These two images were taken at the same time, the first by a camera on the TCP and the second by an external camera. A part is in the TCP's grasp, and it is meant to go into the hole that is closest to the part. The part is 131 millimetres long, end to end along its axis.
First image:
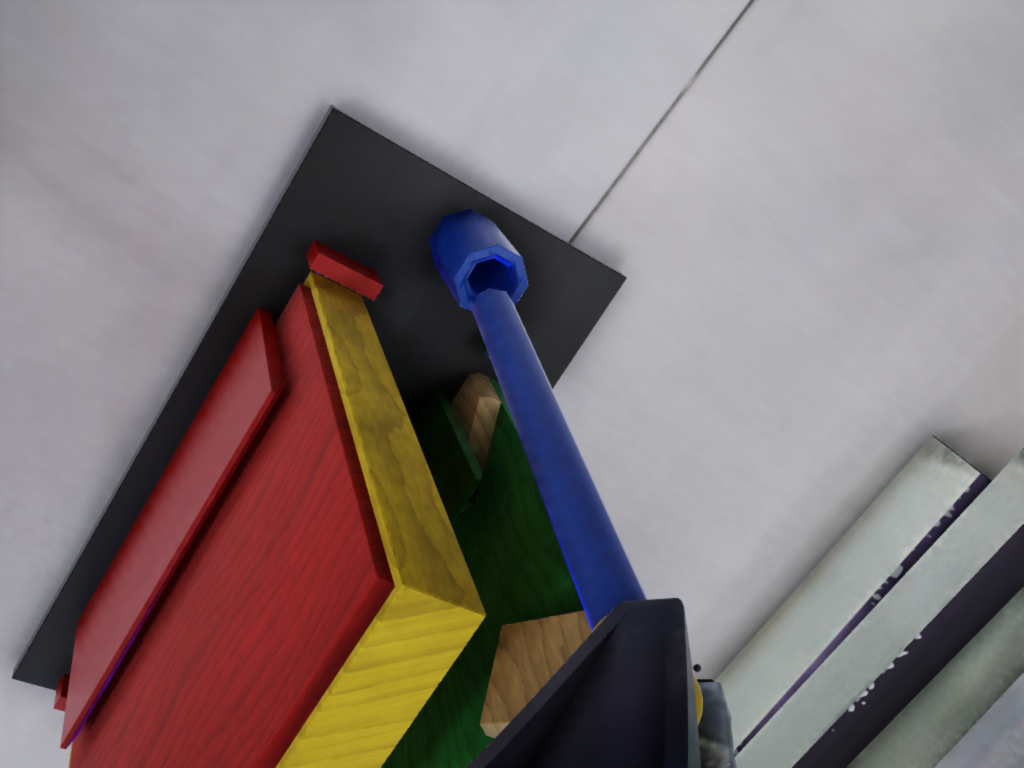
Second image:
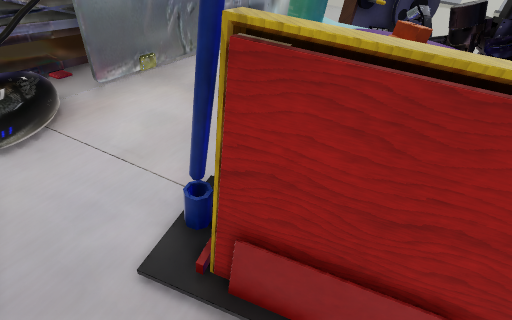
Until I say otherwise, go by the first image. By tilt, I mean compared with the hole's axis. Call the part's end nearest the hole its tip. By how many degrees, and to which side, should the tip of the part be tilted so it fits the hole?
4° to the left
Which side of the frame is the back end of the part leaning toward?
Left
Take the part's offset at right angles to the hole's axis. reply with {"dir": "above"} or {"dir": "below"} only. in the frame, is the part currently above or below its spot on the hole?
{"dir": "above"}
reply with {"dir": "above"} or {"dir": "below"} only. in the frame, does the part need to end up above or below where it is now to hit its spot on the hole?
{"dir": "below"}
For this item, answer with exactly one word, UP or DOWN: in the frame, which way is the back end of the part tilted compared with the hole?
DOWN
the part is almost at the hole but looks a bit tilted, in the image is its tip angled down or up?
its tip is angled up.
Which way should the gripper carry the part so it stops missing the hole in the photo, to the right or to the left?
It should carry it to the right.
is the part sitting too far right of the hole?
no
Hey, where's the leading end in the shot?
[490, 301]
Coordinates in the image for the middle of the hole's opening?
[491, 282]
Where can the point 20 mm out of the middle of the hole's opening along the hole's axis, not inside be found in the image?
[512, 312]
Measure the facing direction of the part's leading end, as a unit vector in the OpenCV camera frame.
[-0.19, -0.49, 0.85]
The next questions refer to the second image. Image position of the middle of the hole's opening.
[198, 189]
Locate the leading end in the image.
[196, 176]
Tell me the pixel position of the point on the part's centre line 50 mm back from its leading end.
[203, 104]
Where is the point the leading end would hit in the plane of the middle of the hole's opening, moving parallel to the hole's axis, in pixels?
[197, 193]
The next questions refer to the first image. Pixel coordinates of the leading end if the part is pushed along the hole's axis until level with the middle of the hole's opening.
[476, 280]
